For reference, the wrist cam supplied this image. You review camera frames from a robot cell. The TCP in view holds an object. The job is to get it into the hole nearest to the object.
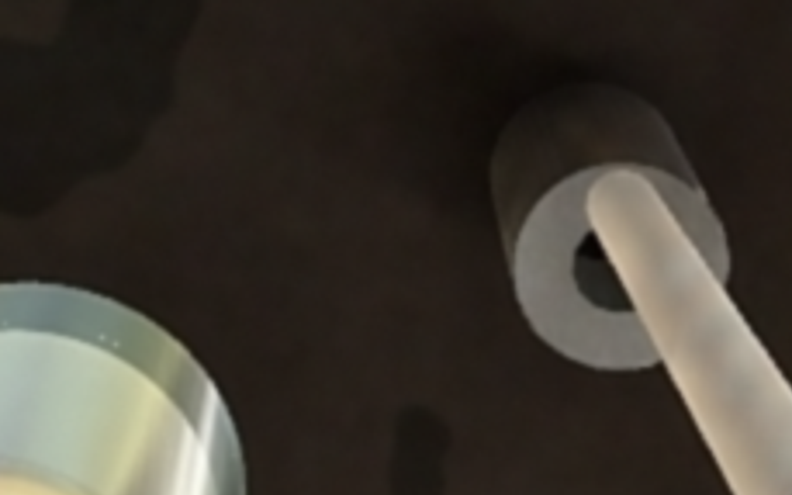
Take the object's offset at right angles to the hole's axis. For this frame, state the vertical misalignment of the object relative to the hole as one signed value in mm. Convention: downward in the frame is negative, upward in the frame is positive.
+9 mm
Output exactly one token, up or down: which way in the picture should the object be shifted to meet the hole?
down
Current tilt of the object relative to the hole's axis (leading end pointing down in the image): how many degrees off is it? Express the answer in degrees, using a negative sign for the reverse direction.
3.6
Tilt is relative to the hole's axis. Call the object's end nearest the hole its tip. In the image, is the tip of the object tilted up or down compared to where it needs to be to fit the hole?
down
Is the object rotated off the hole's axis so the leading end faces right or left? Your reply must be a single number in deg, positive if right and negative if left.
-0.3
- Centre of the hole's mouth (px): (620, 266)
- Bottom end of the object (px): (621, 204)
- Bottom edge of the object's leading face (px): (620, 238)
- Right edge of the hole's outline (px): (668, 267)
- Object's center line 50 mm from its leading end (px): (673, 290)
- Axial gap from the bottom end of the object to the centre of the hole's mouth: 0.007 m
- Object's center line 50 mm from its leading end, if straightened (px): (669, 322)
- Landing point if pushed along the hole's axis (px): (615, 190)
